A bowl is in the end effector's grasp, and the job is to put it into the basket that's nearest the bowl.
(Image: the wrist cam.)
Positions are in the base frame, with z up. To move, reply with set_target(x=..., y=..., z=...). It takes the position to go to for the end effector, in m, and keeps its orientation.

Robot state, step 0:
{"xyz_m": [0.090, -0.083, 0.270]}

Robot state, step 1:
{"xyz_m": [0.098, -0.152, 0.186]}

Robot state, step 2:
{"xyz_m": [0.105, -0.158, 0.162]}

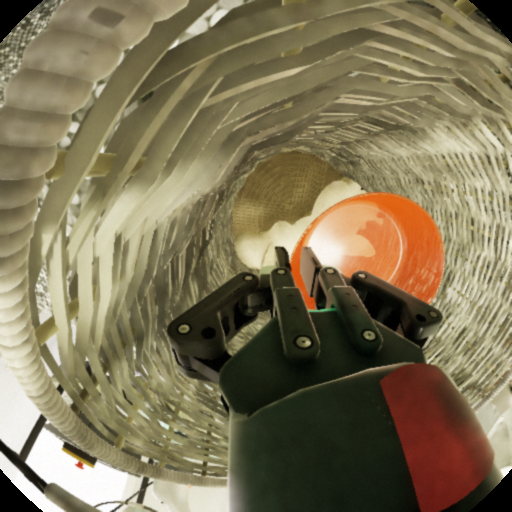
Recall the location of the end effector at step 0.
[0.090, -0.083, 0.270]

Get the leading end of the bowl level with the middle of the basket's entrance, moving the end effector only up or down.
set_target(x=0.105, y=-0.158, z=0.154)
